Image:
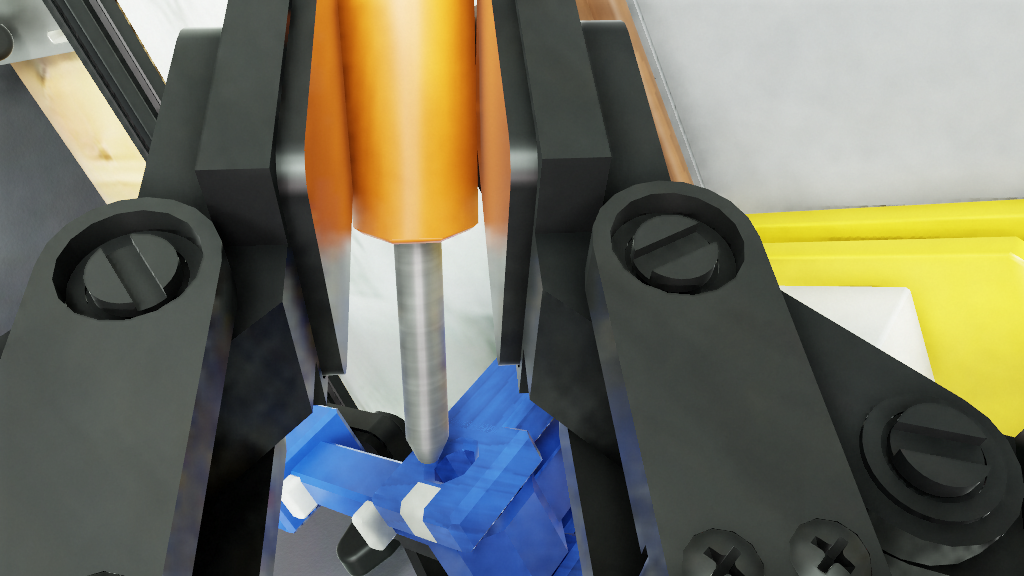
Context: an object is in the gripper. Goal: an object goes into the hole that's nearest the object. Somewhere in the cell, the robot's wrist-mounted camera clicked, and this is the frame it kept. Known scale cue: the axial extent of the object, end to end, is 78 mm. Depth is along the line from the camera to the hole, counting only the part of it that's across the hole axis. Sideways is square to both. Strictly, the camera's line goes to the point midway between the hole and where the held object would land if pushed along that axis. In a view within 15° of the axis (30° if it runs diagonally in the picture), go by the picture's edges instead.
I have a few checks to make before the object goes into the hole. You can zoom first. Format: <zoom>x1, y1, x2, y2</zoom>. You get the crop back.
<zoom>280, 226, 630, 576</zoom>
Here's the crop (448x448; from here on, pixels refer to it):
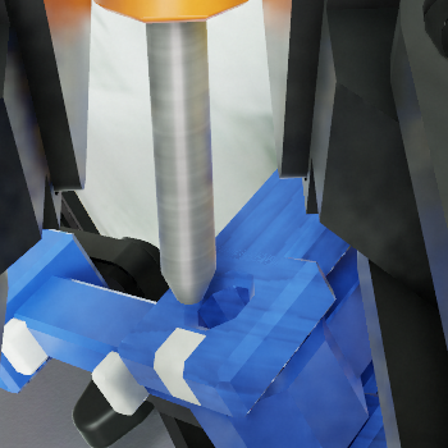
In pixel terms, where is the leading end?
[190, 298]
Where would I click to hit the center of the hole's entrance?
[218, 300]
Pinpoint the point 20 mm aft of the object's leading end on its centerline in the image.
[182, 137]
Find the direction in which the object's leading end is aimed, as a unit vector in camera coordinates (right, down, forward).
[0.00, 0.91, 0.42]
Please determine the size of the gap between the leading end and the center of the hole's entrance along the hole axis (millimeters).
3.6 mm
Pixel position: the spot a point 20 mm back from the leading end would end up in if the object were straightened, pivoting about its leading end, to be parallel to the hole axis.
[103, 158]
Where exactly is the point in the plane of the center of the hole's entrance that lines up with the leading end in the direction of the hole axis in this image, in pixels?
[204, 321]
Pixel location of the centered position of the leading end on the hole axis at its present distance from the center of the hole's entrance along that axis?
[204, 277]
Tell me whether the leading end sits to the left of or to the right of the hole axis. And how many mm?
Left, 2.6 mm
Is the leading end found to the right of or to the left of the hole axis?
Left
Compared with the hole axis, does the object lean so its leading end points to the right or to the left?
Left
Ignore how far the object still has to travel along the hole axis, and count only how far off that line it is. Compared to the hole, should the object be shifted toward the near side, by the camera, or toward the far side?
Toward the far side, 2.0 mm.
